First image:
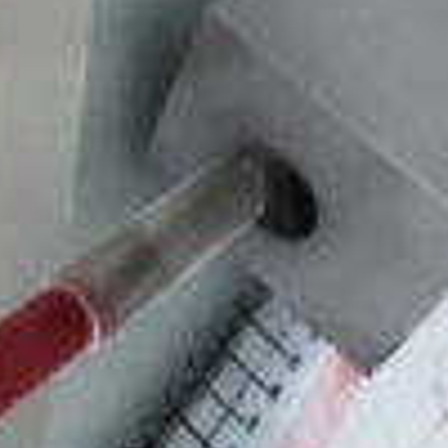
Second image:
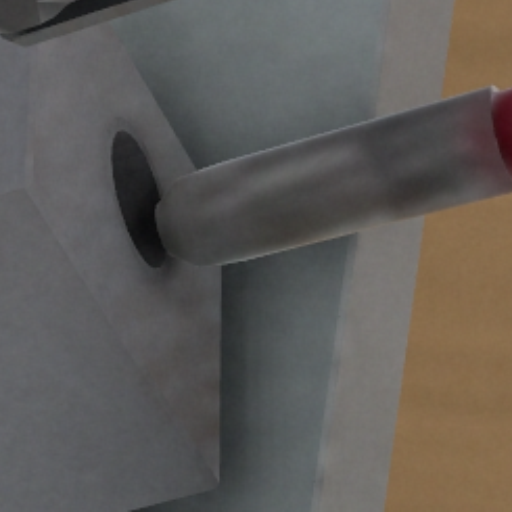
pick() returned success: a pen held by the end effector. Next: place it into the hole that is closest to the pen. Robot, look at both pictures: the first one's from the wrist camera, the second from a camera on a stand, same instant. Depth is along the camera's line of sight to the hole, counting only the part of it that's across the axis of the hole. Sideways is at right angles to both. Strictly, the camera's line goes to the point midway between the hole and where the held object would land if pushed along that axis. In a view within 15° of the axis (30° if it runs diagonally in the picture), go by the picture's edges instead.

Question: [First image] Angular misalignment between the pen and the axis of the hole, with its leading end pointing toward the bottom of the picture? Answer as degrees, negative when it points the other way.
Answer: 0

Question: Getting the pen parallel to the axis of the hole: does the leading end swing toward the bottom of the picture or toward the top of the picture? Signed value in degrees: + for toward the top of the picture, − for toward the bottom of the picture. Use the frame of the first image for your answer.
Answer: 0
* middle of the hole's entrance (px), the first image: (275, 197)
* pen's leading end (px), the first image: (253, 176)
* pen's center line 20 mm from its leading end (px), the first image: (170, 239)
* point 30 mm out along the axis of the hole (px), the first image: (149, 298)
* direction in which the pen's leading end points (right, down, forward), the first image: [0.74, -0.42, 0.53]
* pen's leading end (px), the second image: (160, 230)
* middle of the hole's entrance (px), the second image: (139, 199)
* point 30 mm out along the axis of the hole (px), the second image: (393, 129)
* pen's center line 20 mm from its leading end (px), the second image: (329, 185)
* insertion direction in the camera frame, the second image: [-0.94, 0.26, 0.23]
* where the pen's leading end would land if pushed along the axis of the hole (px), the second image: (155, 232)
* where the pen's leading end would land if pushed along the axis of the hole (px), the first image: (256, 174)
